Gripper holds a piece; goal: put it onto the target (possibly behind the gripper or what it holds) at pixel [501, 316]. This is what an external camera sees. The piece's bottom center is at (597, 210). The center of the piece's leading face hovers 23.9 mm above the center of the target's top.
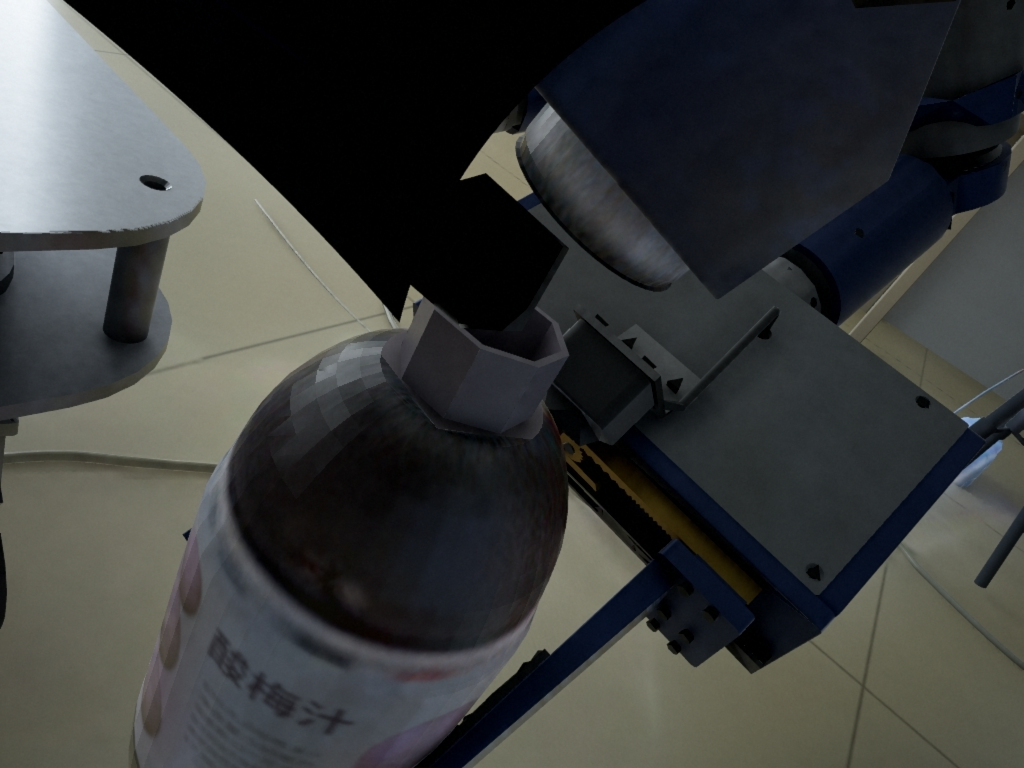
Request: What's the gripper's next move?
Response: Tilt the piece's rear end 13.6° to the left and 3.8° further from the camera, pivoting on its bottom. Shift the piece 5.3 mm to the left. Then slide it straight on.
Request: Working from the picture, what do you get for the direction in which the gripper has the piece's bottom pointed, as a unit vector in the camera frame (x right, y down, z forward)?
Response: [-0.62, 0.58, 0.54]
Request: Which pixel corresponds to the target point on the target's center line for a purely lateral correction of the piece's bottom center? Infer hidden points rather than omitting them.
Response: (568, 191)
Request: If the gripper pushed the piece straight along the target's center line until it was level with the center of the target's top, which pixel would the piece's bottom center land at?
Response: (527, 333)
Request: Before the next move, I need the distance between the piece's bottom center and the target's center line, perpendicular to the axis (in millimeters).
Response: 5.4 mm
